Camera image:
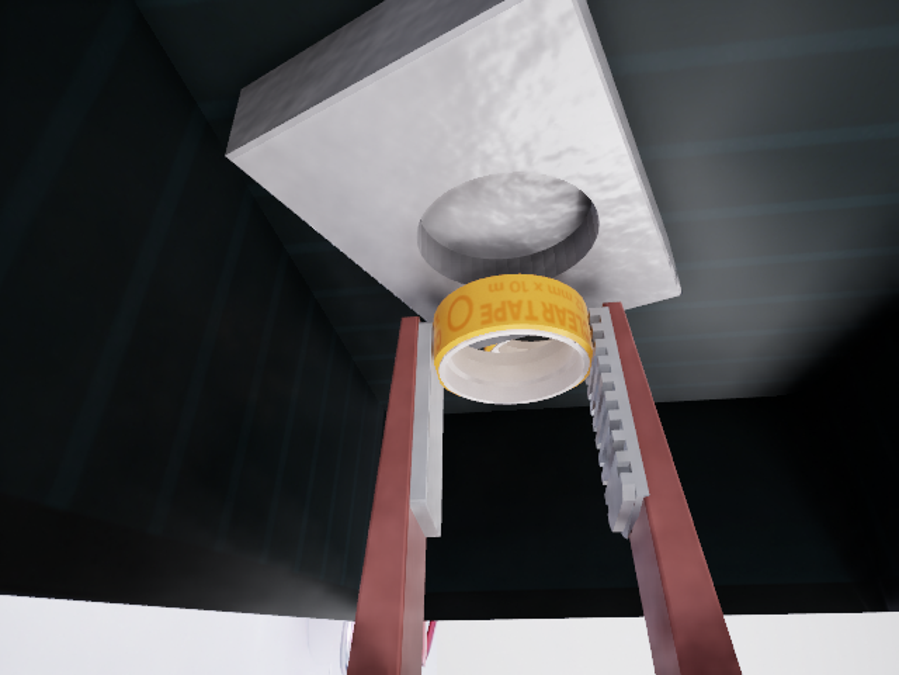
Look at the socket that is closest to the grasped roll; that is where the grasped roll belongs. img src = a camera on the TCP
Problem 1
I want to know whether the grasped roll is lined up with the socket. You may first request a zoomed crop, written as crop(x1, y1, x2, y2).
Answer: crop(330, 130, 650, 450)
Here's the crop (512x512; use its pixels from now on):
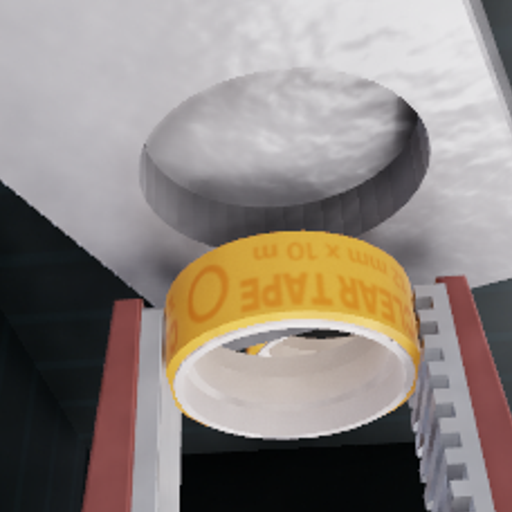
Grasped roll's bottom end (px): [286, 303]
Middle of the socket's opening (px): [282, 174]
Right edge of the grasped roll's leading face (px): [410, 293]
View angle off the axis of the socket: 51.9°
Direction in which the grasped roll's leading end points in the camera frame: [0.00, -0.84, 0.54]
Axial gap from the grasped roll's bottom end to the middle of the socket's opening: 6 mm
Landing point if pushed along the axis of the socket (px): [283, 266]

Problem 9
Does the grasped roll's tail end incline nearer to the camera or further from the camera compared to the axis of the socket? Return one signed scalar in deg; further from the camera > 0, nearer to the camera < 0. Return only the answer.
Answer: -4.1

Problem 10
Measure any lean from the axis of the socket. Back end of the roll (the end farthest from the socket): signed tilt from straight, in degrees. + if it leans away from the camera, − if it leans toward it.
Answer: -4.1°

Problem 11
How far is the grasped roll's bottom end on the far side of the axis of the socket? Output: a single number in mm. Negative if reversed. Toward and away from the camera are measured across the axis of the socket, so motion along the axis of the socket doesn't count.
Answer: +21

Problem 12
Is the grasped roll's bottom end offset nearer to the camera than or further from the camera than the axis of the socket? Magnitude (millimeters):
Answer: 21 mm further

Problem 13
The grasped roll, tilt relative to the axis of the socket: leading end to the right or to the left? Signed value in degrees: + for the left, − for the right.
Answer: -0.1
